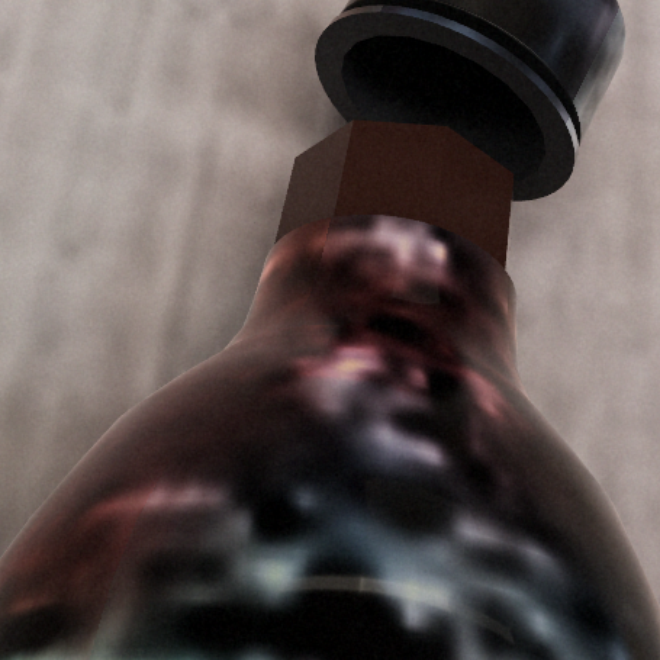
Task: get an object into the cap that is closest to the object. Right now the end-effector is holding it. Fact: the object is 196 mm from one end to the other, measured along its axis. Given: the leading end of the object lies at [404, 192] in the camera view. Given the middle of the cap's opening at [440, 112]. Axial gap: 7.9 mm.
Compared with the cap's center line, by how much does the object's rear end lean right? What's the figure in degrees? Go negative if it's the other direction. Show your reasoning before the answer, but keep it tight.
Leading end at [404, 192]
30 mm back along its center line: [365, 445]
If it were straight, that would be at [270, 431]
The difference has a component of 87.7 px right
At about 10.48 px/mm, that's 87.7 / 10.48 = 8.4 mm
Its rear end leans asin(8.4 / 30) = 16° that way, so its leading end points left
Final answer: 16
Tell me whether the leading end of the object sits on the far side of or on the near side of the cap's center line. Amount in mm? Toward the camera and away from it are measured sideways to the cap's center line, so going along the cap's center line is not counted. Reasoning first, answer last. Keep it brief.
Leading end at [404, 192], cap at [440, 112]
Gap along the axis ≈ 7.9 mm
Pushed straight in, it lands at [435, 137]
Its miss has a component of 24.2 px to the far side
Scale that way ≈ 4.49 px/mm
Offset = 24.2 / 4.49 = 5.4 mm
Final answer: Far side, 5.4 mm
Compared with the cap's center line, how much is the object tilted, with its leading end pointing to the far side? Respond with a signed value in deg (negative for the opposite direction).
13
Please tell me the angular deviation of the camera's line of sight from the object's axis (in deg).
53°
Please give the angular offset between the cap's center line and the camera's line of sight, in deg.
60°
